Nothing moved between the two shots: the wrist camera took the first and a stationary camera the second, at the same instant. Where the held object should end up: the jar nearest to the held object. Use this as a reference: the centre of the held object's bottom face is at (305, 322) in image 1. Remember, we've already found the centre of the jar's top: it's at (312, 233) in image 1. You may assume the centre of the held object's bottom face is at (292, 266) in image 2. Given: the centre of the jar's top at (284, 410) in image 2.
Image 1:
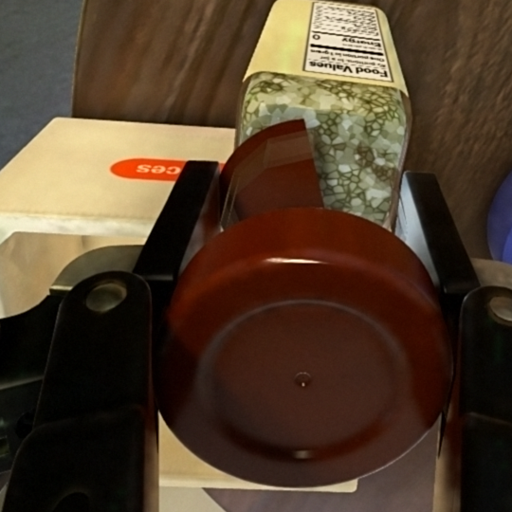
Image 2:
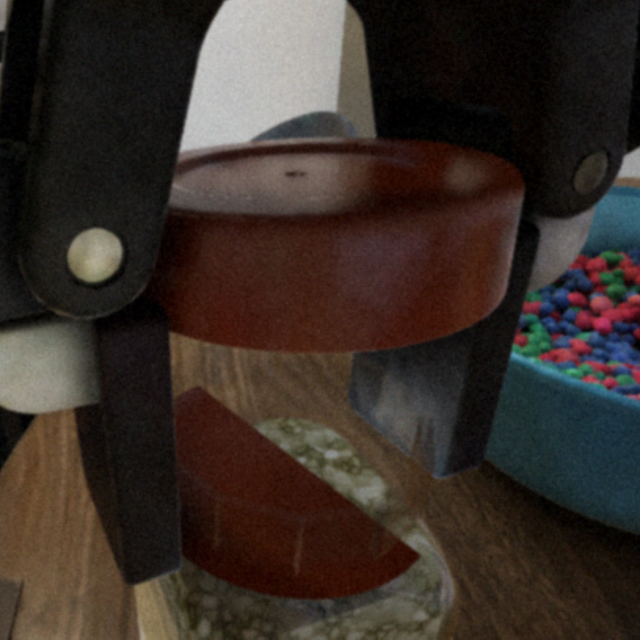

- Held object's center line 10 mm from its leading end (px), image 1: (303, 372)
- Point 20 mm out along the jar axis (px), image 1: (308, 312)
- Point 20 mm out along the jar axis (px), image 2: (295, 284)
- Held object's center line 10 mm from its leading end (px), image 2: (295, 185)
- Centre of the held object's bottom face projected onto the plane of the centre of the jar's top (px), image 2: (280, 409)
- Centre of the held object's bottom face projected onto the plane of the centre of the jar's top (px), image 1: (310, 232)
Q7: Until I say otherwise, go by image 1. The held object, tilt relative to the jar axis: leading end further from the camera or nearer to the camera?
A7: Further
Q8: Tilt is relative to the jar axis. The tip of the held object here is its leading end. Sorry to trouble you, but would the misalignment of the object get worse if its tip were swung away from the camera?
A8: Yes
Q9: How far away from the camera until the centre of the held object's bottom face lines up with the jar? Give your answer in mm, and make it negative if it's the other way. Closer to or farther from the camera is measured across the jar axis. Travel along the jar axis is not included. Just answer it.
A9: 0.3
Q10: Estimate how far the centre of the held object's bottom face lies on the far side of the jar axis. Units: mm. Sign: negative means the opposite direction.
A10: -0.3
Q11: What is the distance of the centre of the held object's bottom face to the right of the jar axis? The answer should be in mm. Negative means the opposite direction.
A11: -0.4
